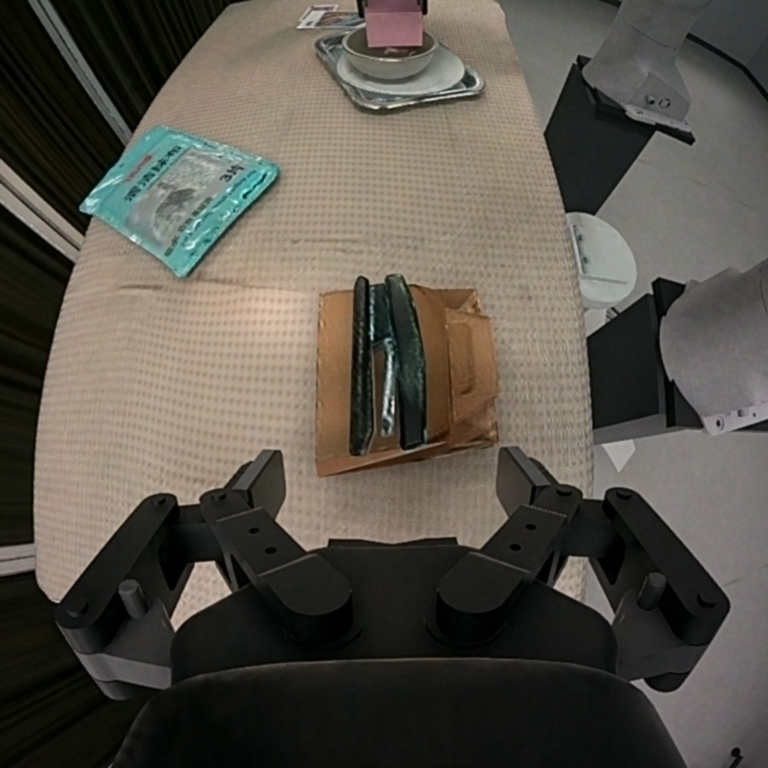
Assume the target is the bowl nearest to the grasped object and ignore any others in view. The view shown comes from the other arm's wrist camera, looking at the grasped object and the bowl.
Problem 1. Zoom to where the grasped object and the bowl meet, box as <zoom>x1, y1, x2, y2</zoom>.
<zoom>290, 0, 480, 190</zoom>
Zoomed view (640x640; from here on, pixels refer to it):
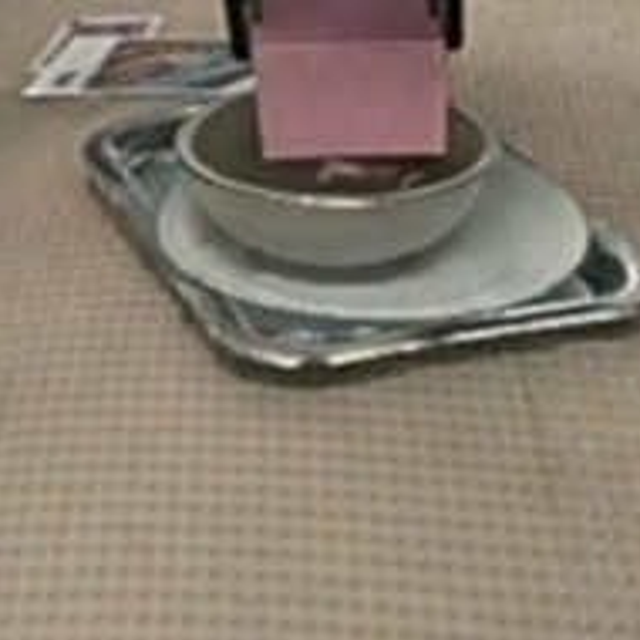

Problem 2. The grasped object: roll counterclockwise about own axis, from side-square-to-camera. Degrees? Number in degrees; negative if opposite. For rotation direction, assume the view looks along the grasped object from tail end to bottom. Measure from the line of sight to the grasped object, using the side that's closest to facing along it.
0.6

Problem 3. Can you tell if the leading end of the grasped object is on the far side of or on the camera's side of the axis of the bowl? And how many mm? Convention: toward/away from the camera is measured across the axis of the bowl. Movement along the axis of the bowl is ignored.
Hard to tell from this view: somewhere between 5 mm to the camera's side and 11 mm to the far side. A closer look or another angle would help.

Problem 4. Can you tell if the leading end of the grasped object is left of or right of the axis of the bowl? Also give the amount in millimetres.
6 mm right
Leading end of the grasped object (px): (351, 122)
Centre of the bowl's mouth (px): (337, 133)
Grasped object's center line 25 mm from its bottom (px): (348, 74)
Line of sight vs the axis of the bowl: 64.0°
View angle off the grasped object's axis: 64.0°
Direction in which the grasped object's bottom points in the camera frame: [0.06, 0.21, 0.98]
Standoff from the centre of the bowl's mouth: 6 mm
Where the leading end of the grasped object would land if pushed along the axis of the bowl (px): (351, 133)
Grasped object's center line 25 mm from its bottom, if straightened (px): (352, 74)
